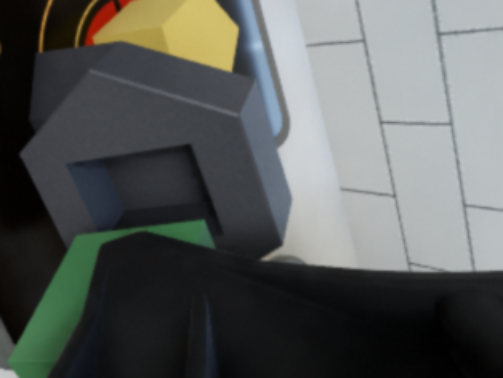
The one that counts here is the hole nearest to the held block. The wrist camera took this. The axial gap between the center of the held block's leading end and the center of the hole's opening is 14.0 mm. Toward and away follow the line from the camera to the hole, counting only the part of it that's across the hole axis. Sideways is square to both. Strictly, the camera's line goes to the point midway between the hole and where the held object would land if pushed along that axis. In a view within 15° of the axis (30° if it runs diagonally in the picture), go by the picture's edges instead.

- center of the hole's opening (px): [143, 198]
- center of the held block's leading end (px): [154, 264]
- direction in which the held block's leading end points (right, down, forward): [0.25, -0.50, 0.83]
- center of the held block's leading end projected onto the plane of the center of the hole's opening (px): [171, 231]
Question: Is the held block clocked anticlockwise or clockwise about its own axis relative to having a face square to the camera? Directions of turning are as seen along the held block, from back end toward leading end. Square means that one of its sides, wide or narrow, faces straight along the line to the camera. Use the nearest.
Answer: anticlockwise
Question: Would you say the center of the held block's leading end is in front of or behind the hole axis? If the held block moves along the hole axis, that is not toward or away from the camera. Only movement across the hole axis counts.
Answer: behind
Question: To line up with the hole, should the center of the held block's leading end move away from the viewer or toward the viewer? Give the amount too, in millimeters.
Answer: 6 mm toward
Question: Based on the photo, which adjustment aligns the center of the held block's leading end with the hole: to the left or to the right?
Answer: left
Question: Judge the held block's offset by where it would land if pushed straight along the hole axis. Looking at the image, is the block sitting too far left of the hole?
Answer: No
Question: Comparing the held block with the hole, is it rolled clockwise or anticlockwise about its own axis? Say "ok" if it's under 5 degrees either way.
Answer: ok
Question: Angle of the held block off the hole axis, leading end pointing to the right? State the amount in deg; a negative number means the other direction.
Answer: -5.3
